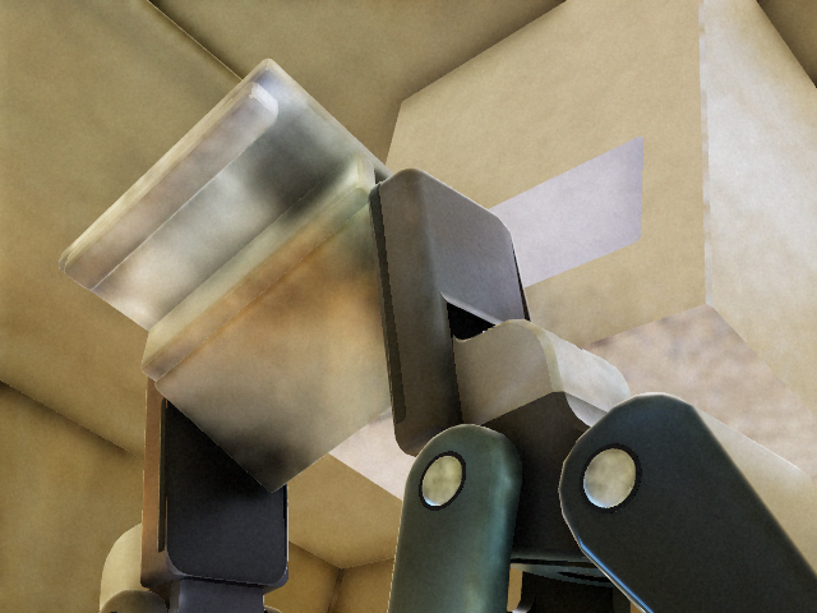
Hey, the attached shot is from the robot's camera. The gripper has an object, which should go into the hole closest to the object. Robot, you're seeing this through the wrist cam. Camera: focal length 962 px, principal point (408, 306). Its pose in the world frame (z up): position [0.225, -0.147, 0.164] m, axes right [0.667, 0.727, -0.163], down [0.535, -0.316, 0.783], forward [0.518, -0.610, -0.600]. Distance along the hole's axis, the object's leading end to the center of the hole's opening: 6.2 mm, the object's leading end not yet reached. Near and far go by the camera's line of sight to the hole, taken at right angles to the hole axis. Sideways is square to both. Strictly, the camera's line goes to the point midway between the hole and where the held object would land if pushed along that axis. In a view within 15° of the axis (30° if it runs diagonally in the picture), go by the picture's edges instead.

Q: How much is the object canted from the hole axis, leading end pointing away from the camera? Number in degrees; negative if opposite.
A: -2.5

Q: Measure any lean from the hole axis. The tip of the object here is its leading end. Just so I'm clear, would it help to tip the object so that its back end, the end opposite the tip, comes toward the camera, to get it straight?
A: Yes

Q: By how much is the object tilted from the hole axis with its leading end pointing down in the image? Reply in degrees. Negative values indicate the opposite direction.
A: 1.4

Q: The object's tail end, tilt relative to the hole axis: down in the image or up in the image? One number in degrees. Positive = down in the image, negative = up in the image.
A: -1.4

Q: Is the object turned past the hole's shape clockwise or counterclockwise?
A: counterclockwise

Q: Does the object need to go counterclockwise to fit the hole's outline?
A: No

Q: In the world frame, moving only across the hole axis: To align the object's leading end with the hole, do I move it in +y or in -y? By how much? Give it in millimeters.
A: 18 mm +y

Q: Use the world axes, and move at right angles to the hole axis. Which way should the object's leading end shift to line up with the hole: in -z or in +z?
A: -z

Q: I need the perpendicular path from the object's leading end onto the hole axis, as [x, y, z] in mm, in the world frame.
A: [0.0, 18.4, -22.5]

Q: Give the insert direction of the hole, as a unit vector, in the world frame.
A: [1.00, 0.00, 0.00]

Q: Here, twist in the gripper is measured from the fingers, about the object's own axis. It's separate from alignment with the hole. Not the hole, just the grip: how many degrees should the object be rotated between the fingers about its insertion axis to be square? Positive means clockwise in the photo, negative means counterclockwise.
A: 12.5°

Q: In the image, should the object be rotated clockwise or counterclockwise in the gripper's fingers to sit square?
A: clockwise

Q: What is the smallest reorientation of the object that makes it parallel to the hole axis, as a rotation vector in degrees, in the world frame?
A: [0, 3, -1]

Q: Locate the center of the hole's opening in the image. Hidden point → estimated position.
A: (516, 241)

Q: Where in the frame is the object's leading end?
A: (376, 375)

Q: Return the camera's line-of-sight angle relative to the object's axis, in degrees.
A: 60.2

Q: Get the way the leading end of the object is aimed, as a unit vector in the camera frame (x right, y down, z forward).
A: [0.67, 0.57, 0.48]

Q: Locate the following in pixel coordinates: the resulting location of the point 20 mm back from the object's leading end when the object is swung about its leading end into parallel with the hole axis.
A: (276, 302)

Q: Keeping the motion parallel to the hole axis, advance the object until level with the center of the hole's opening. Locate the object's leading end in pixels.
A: (404, 395)
